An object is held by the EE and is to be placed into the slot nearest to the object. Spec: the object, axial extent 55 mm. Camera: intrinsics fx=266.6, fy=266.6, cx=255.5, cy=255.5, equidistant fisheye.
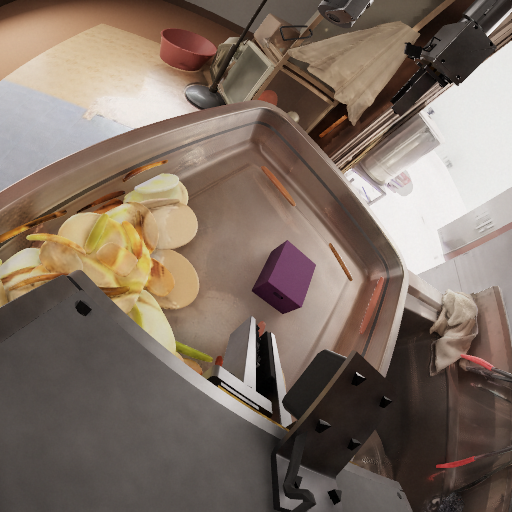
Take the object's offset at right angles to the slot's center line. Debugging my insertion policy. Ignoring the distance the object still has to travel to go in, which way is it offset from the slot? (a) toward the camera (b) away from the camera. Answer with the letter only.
b
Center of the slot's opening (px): [278, 295]
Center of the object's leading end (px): [263, 321]
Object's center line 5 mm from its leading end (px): [260, 327]
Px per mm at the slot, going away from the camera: 0.7
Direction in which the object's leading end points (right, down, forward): [0.43, -0.66, 0.61]
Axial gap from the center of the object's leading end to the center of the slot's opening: 21.8 mm
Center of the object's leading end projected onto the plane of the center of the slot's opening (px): [274, 297]
